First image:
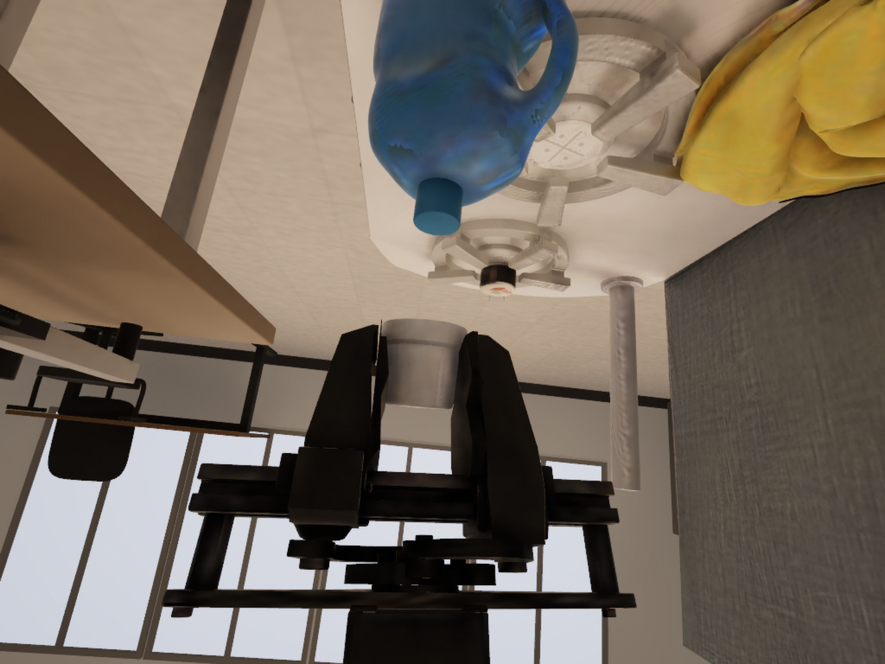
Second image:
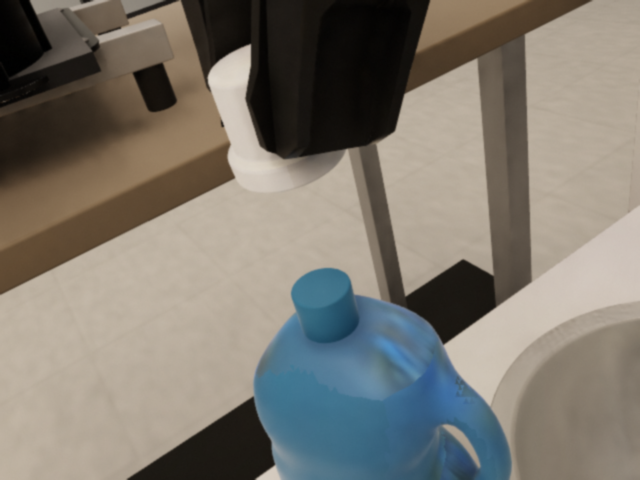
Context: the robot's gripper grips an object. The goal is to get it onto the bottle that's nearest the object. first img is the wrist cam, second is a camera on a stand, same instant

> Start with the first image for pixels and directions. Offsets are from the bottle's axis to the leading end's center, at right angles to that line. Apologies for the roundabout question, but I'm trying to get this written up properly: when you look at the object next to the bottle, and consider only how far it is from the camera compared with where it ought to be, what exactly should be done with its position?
Move it farther from the camera
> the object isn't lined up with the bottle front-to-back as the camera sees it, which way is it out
forward, toward the camera
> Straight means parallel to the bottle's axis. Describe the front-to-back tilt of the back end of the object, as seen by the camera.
Leaning away from the camera
